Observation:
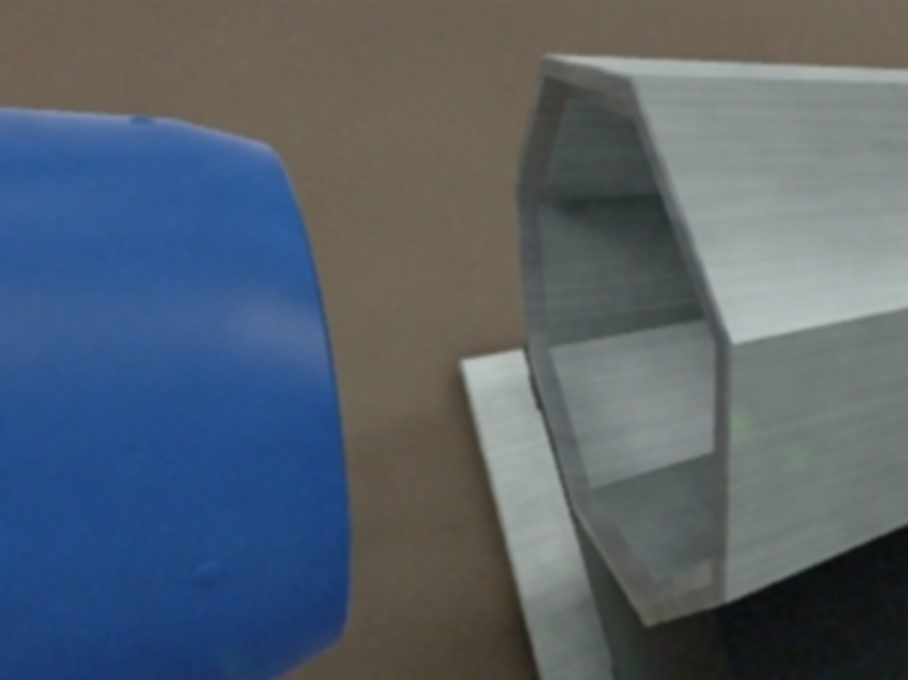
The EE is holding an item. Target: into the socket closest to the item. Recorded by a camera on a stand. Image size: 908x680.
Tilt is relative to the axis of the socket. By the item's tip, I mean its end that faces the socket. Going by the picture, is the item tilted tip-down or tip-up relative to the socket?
tip-down
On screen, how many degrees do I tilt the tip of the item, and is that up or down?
3.0°, up
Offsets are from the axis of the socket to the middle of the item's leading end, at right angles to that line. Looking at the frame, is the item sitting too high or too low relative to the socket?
Too high
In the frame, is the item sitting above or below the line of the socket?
Above
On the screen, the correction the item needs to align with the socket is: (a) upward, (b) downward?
(b) downward
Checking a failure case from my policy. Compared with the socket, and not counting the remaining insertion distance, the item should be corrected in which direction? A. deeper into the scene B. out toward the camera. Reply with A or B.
B
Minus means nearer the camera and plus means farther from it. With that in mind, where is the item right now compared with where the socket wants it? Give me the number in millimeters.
+5.2 mm
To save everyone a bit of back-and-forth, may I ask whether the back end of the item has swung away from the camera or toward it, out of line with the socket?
Toward
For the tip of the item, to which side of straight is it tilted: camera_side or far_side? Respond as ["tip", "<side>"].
["tip", "far_side"]
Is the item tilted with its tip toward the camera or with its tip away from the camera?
It's tilted 8.4° with its tip away from the camera.
